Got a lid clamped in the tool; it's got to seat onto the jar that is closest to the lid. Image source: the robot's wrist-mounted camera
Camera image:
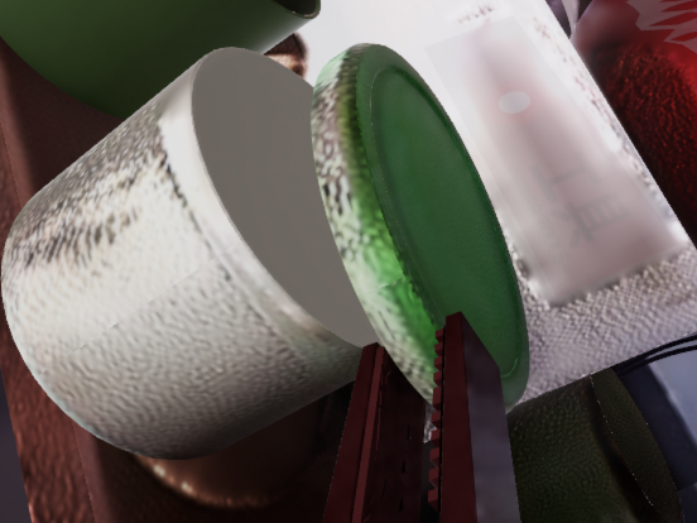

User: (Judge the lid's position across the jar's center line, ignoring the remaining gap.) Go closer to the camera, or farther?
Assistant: Closer.

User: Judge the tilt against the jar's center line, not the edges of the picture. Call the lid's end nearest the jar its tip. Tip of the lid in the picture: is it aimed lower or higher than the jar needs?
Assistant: higher
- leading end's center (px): [419, 229]
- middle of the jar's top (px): [331, 192]
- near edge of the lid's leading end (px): [353, 290]
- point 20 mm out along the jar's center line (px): [380, 160]
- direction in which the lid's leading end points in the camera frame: [-0.90, 0.38, 0.21]
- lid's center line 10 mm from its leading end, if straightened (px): [445, 213]
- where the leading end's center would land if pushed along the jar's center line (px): [374, 256]
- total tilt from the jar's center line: 9°
